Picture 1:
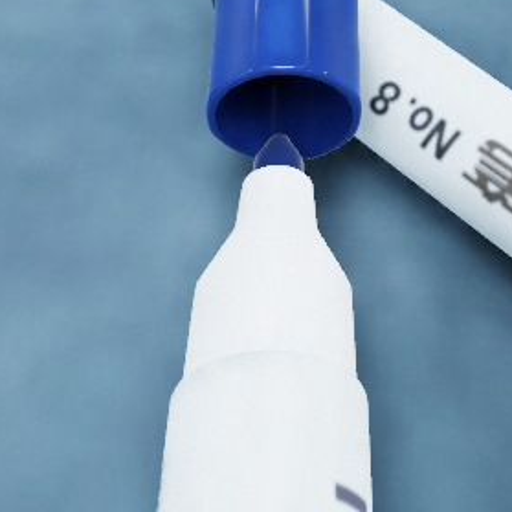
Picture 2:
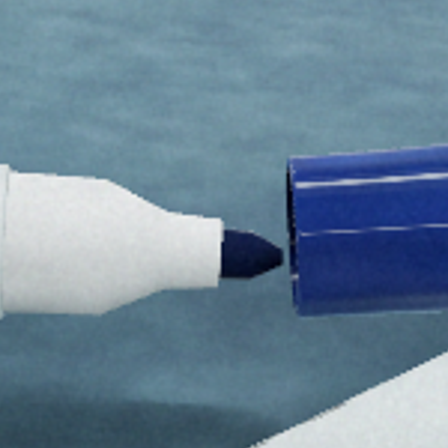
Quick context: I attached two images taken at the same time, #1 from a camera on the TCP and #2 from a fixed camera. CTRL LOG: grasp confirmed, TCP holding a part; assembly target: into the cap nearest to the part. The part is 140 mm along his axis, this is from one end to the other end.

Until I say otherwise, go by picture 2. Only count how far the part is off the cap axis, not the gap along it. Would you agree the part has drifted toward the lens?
No
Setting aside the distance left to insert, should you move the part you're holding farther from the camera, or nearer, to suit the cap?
Nearer
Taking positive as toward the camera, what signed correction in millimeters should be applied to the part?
+1.1 mm
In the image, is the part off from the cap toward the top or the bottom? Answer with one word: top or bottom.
bottom
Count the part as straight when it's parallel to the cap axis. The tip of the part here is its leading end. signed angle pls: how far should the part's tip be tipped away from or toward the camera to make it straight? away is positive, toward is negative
-2°
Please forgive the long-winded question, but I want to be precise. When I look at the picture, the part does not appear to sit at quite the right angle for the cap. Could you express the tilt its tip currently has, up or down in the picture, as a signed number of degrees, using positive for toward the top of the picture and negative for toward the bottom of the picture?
-7°
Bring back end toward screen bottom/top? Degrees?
Toward screen bottom, 7°
